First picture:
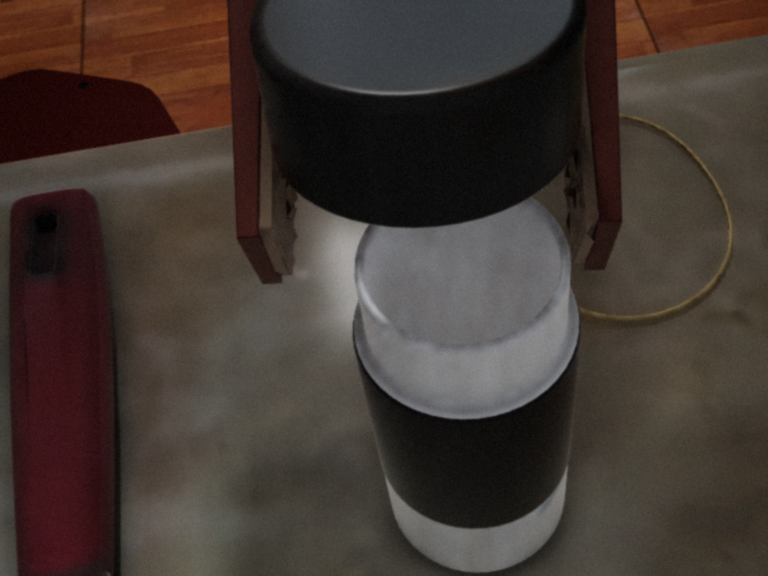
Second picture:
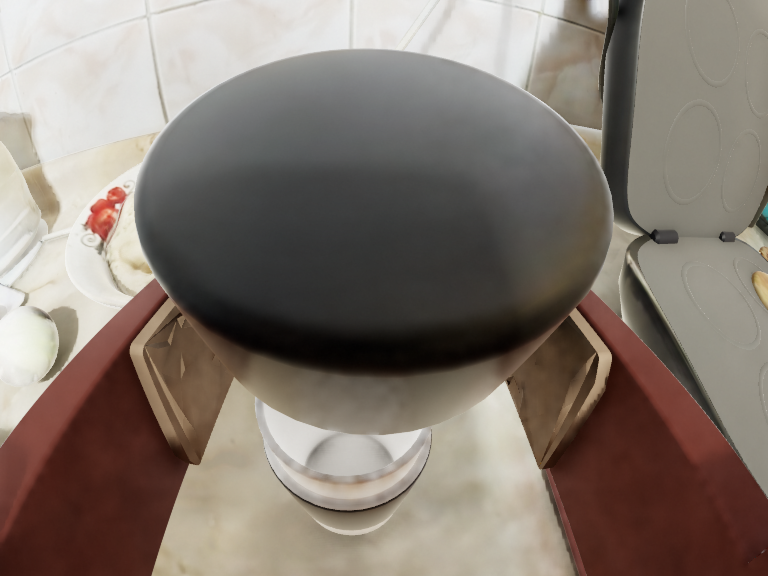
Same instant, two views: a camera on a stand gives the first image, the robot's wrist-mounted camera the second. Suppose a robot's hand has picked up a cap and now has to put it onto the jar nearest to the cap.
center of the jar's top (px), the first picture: (461, 258)
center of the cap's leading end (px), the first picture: (424, 126)
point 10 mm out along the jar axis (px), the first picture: (460, 226)
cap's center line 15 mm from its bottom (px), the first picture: (418, 46)
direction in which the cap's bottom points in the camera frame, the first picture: [0.09, 0.71, 0.70]
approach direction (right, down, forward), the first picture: [0.09, 0.57, 0.81]
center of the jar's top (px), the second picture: (344, 393)
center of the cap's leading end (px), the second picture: (371, 258)
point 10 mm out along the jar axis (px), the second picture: (342, 370)
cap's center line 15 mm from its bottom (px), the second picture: (375, 176)
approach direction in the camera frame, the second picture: [-0.05, 0.69, 0.72]
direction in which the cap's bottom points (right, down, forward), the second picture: [-0.06, 0.56, 0.83]
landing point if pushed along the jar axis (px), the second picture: (366, 387)
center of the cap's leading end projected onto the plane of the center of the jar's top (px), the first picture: (436, 267)
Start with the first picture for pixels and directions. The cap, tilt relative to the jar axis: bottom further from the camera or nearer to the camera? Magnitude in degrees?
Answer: 10° nearer
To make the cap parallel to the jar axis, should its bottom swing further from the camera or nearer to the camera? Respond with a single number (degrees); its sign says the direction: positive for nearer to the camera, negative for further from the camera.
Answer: -10
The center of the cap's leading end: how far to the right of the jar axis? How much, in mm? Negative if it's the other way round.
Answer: -5.0
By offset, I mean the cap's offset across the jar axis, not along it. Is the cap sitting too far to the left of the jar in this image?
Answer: Yes
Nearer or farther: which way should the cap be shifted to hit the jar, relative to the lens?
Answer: Farther
